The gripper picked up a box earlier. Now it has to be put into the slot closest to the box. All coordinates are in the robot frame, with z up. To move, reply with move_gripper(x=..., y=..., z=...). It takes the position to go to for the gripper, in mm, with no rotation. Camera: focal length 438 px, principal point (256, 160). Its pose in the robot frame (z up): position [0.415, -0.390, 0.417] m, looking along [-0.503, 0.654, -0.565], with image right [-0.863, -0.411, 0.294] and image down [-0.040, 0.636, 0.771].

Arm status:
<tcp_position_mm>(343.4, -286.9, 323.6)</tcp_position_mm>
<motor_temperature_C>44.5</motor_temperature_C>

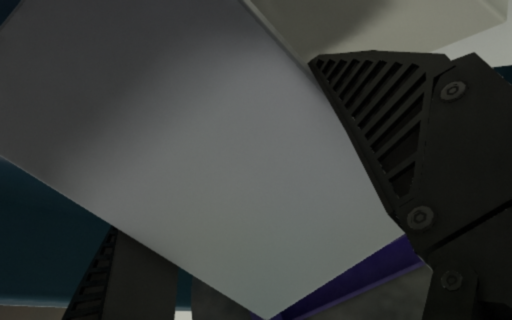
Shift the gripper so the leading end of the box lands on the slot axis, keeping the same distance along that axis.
move_gripper(x=343.7, y=-286.5, z=323.7)
